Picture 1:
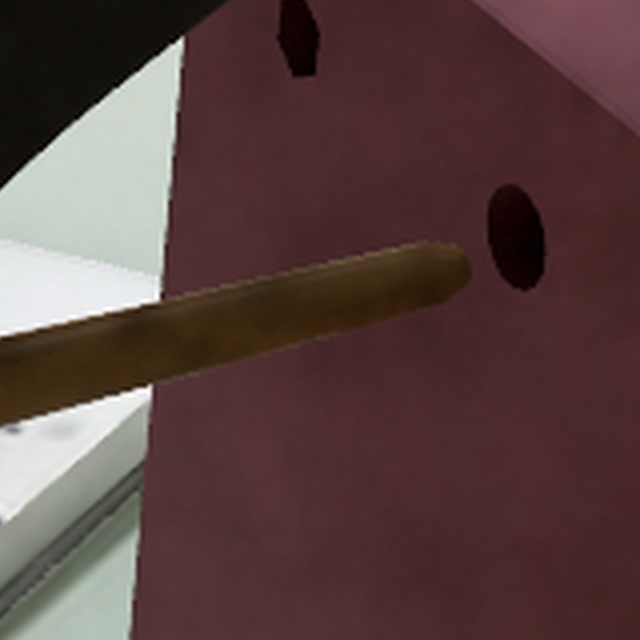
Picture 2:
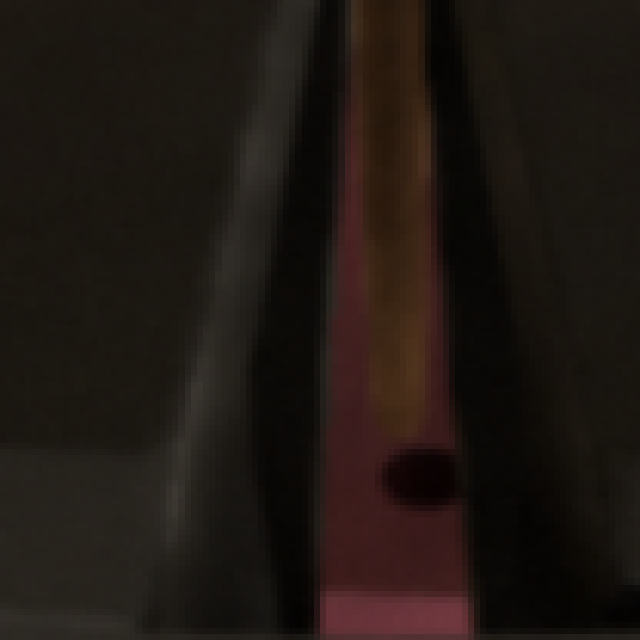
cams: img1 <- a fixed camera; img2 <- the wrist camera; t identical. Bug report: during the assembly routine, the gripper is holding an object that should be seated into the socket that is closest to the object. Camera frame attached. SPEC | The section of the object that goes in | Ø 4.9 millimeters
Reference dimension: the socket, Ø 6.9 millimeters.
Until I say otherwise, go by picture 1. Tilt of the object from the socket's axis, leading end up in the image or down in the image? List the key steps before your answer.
Leading end at (460, 266)
20 mm back along its center line: (145, 345)
If it were straight, that would be at (147, 335)
The difference has a component of 9.8 px down in the image
At about 17.97 px/mm, that's 9.8 / 17.97 = 0.5 mm
Its rear end leans asin(0.5 / 20) = 1° that way, so its leading end points up in the image
So: Up
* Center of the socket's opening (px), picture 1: (515, 237)
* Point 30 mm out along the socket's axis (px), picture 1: (47, 337)
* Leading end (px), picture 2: (400, 429)
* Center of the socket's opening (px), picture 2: (425, 477)
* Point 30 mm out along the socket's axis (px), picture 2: (417, 163)
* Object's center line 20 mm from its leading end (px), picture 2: (395, 213)
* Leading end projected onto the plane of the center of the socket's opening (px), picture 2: (402, 476)
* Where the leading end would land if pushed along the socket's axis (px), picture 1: (530, 251)
